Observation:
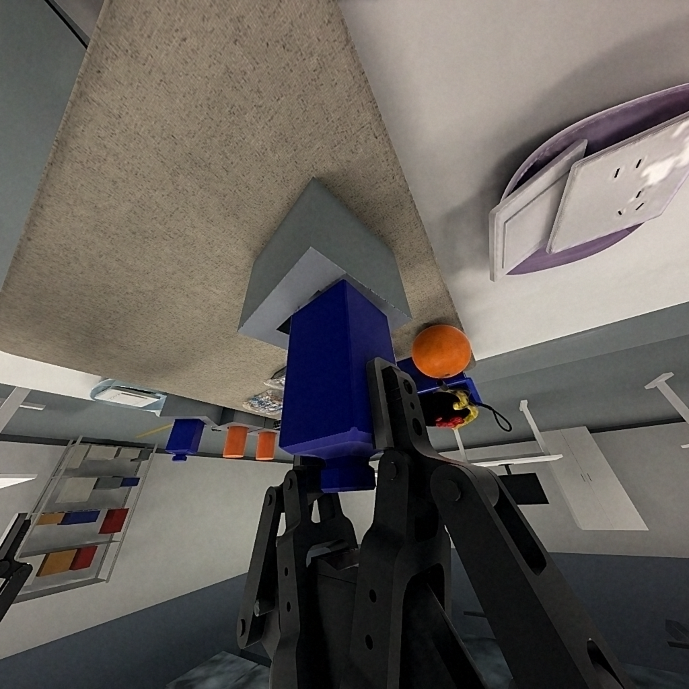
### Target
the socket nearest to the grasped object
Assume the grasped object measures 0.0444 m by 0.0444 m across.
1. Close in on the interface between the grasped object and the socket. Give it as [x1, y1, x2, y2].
[100, 160, 520, 580]
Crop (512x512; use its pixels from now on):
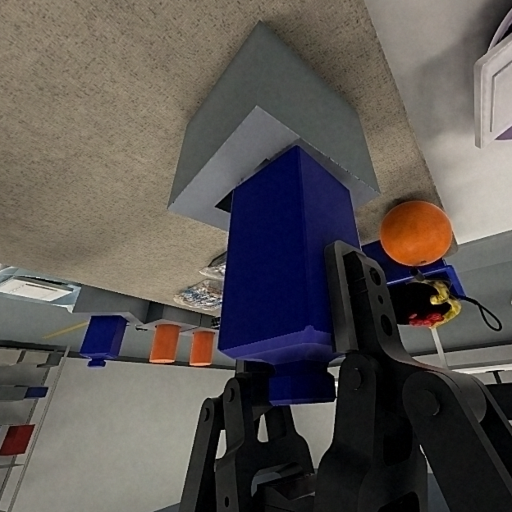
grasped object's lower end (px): (292, 189)
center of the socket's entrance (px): (273, 202)
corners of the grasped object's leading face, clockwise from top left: (231, 188), (296, 142), (350, 190), (289, 222)
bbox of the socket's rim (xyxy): [213, 157, 334, 233]
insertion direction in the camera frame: [-0.06, -0.84, 0.54]
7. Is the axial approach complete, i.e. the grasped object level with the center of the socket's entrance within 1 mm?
no
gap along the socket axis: 4 mm
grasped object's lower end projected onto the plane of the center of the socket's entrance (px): (292, 184)
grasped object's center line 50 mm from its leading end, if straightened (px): (297, 279)
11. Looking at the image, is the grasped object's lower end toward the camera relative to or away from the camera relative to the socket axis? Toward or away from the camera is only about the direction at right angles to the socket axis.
toward
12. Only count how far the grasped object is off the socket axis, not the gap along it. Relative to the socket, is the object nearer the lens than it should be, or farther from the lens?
Nearer
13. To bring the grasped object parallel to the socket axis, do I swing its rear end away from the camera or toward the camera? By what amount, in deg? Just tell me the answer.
0°
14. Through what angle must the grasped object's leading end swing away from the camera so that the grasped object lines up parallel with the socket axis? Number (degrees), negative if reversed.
0
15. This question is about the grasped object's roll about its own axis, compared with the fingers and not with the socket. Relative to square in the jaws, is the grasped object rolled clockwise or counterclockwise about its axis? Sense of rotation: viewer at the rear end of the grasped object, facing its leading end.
clockwise
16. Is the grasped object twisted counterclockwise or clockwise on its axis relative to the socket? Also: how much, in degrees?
clockwise, 6°
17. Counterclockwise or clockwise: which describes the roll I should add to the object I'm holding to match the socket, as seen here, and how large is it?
Counterclockwise, 6°.
